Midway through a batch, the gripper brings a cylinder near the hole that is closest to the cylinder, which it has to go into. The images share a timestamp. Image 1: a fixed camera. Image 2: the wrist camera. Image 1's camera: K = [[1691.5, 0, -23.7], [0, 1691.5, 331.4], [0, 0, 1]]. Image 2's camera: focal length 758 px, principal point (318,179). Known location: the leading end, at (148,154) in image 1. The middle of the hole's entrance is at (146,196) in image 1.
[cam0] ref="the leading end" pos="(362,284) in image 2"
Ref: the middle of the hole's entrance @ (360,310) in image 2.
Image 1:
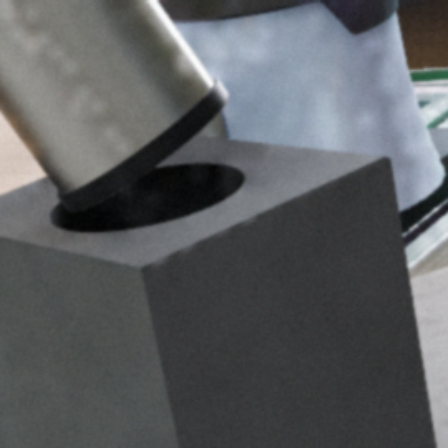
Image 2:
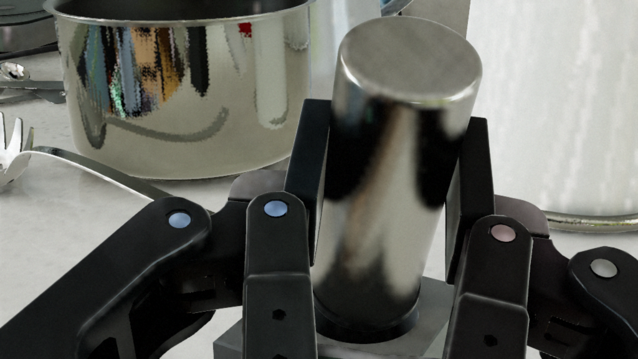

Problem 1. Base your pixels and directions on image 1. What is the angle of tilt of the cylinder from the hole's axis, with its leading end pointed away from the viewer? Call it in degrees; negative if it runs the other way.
-6
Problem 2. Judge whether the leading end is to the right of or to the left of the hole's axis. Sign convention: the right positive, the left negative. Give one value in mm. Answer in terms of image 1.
1.8
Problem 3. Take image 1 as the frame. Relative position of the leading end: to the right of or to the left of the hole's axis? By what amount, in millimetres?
Right, 1.8 mm
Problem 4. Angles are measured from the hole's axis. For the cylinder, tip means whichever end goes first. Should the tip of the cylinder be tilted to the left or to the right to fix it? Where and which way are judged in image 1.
The tip should be tilted to the left.
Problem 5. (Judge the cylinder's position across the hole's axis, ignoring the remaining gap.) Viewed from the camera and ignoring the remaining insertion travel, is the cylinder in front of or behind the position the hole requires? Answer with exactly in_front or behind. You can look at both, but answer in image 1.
in_front
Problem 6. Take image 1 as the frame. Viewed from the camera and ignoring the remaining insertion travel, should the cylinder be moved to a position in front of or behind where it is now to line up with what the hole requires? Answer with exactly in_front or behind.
behind
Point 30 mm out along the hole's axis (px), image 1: (109,23)
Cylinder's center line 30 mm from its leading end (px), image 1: (42,6)
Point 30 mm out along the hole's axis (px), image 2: (362,216)
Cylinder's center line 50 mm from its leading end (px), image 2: (389,160)
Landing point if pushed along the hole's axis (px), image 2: (362,306)
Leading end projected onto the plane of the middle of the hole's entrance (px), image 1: (157,196)
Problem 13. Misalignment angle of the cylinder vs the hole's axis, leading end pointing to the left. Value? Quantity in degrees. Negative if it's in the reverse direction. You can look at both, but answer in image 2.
7
